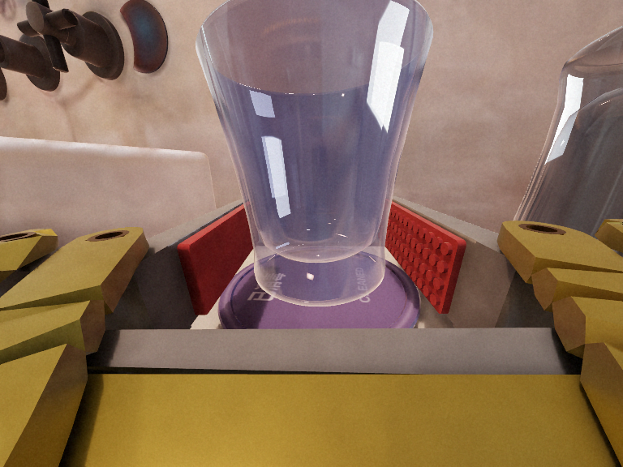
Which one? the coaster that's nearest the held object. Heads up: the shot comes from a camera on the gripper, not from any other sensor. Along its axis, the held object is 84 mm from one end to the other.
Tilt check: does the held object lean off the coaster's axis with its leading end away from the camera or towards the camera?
away
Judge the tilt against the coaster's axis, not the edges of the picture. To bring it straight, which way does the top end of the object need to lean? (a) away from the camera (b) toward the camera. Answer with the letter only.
a
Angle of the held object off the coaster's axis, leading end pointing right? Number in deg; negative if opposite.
-0.8
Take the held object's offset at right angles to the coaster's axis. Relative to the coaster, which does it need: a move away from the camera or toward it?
toward
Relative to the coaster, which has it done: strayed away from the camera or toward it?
away
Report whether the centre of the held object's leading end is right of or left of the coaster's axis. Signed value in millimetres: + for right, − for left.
+1.1
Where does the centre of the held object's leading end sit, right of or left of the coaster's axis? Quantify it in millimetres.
1.1 mm right
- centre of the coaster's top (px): (317, 279)
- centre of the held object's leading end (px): (318, 266)
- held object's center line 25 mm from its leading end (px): (317, 219)
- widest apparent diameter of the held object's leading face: 127 px
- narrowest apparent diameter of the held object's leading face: 67 px
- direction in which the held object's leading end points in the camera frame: [0.04, 0.93, 0.35]
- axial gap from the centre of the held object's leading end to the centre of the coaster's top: 4.2 mm
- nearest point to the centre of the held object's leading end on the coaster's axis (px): (316, 272)
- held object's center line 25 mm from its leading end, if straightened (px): (316, 218)
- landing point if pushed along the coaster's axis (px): (319, 273)
